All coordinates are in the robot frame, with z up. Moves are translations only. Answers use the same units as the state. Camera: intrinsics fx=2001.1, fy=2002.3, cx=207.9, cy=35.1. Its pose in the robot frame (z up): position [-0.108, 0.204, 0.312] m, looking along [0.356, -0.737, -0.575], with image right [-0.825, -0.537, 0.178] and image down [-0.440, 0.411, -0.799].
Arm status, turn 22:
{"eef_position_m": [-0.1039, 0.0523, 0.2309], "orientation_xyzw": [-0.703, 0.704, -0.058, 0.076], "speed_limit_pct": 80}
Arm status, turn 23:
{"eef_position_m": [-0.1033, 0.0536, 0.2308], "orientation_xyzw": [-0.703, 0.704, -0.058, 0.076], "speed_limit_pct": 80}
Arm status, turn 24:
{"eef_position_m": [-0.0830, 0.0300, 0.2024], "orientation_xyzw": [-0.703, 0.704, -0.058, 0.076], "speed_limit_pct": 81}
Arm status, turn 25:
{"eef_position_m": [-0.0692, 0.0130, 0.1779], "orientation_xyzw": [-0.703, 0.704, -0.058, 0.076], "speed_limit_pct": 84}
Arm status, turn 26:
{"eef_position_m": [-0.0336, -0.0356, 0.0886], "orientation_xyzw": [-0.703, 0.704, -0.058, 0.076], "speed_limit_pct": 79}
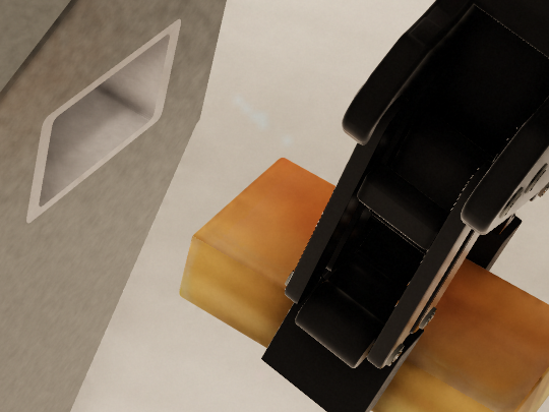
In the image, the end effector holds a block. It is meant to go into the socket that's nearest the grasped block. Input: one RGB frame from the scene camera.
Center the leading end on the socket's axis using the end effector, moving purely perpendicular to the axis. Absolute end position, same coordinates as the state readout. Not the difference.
[-0.0336, -0.0360, 0.0951]

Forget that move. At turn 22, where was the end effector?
[-0.1039, 0.0523, 0.2309]

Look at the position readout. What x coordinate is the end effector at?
-0.0336

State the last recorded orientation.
[-0.703, 0.704, -0.058, 0.076]
